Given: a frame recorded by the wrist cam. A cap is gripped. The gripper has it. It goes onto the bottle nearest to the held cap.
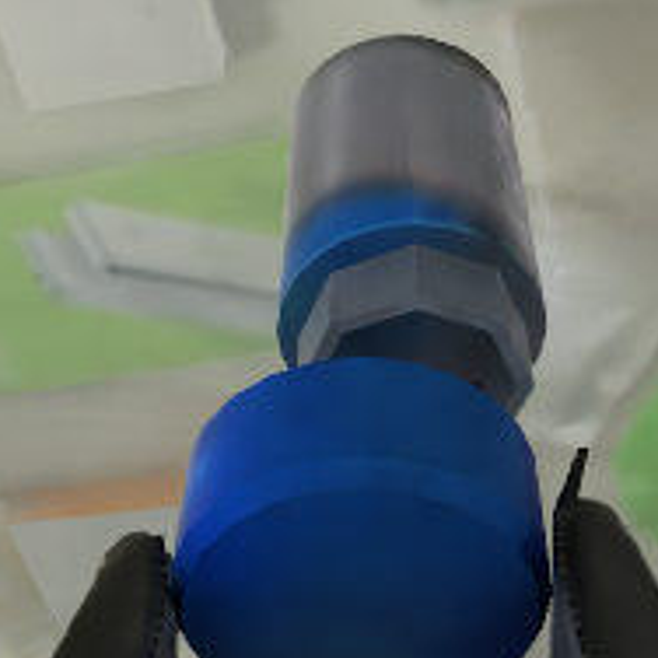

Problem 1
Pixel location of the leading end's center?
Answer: [362, 489]
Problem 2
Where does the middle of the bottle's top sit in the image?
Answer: [415, 388]
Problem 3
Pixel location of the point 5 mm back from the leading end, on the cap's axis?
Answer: [361, 550]
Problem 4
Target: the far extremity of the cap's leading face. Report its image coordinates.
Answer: [367, 608]
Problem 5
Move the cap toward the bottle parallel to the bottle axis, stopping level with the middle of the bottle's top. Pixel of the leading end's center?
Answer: [360, 319]
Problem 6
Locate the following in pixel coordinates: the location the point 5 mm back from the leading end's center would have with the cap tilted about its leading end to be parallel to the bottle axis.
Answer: [362, 550]
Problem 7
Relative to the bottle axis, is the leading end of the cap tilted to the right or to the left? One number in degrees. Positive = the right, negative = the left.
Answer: 1
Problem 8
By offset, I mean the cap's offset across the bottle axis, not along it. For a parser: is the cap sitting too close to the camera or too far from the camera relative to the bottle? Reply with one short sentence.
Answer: It is too close to the camera.
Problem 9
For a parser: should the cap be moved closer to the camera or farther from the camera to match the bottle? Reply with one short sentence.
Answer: It should be moved farther from the camera.
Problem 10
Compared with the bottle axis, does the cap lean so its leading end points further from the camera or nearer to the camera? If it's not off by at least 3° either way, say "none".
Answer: none
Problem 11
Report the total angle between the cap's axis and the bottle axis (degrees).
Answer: 1
